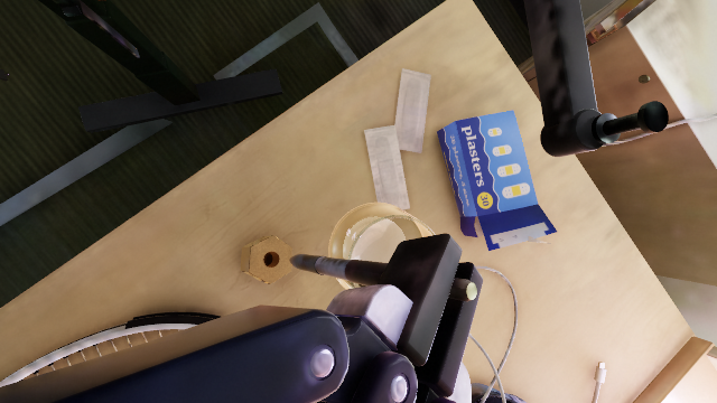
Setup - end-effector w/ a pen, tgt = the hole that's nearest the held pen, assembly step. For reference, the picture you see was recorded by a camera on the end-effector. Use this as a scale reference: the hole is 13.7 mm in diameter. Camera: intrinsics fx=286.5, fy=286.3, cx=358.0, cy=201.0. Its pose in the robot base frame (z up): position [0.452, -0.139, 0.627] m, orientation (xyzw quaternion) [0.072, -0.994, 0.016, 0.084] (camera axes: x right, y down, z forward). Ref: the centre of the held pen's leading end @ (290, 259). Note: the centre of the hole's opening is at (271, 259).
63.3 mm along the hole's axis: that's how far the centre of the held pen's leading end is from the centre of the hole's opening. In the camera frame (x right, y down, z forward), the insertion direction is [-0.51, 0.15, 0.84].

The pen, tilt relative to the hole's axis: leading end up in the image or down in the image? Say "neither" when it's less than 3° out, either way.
neither

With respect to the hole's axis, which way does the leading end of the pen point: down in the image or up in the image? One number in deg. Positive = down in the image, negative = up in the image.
-2

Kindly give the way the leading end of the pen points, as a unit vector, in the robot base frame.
[0.38, 0.15, -0.91]

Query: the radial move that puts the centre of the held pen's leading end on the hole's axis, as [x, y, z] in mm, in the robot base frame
[-3.6, 0.6, -1.2]

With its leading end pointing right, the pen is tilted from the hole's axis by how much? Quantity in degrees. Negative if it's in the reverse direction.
-2

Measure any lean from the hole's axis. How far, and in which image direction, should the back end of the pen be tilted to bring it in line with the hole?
2° to the left

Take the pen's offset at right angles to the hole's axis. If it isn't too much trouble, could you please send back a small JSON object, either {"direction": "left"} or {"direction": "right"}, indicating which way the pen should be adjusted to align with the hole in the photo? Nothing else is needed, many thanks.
{"direction": "right"}

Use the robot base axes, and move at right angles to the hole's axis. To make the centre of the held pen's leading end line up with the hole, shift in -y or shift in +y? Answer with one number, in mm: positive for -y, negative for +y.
-0.6

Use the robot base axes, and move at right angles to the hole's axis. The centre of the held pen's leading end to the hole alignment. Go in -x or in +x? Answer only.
-x

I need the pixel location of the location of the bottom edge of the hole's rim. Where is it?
(271, 267)

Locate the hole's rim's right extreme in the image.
(279, 259)

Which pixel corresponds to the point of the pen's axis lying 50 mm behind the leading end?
(322, 265)

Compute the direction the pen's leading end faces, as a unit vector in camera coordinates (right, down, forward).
[-0.54, 0.11, 0.83]

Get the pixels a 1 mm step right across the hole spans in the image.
1.2

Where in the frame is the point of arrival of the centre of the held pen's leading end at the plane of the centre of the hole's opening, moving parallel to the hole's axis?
(267, 258)

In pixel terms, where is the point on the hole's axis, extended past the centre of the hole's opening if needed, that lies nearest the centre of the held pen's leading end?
(295, 260)
